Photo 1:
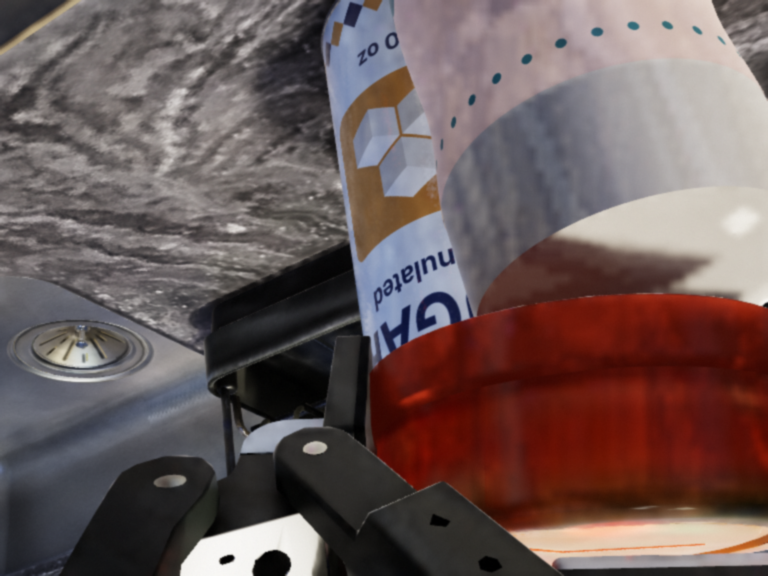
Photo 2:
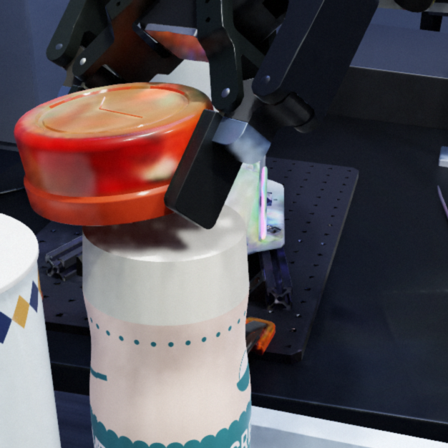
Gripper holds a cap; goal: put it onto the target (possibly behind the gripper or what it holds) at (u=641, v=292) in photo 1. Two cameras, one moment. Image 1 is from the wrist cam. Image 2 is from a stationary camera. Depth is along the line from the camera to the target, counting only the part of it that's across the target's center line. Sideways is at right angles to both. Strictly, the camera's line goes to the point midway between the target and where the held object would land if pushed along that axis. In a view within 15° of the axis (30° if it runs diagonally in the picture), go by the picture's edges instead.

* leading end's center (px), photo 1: (575, 375)
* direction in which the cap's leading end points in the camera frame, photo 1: [-0.04, -0.91, 0.42]
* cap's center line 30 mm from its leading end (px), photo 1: (599, 547)
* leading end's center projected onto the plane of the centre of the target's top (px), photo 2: (133, 213)
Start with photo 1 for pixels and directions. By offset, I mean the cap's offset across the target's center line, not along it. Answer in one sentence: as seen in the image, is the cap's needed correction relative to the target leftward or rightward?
Its needed correction is rightward.
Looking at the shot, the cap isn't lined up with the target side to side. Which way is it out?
Left
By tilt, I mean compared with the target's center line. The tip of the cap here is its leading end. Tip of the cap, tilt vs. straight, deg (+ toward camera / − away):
4°
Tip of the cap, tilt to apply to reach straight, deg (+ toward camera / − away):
-4°
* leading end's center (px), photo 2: (132, 183)
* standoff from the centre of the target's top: 13.0 mm
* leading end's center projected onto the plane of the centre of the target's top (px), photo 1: (558, 313)
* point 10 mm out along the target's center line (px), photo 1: (657, 340)
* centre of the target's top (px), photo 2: (165, 223)
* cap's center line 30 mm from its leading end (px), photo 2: (115, 109)
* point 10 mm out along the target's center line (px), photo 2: (165, 200)
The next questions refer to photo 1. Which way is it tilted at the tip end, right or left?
right
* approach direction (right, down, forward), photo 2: [-0.09, 0.87, 0.48]
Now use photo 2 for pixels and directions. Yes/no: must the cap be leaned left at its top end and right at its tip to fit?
no
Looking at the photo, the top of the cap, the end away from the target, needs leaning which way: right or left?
right
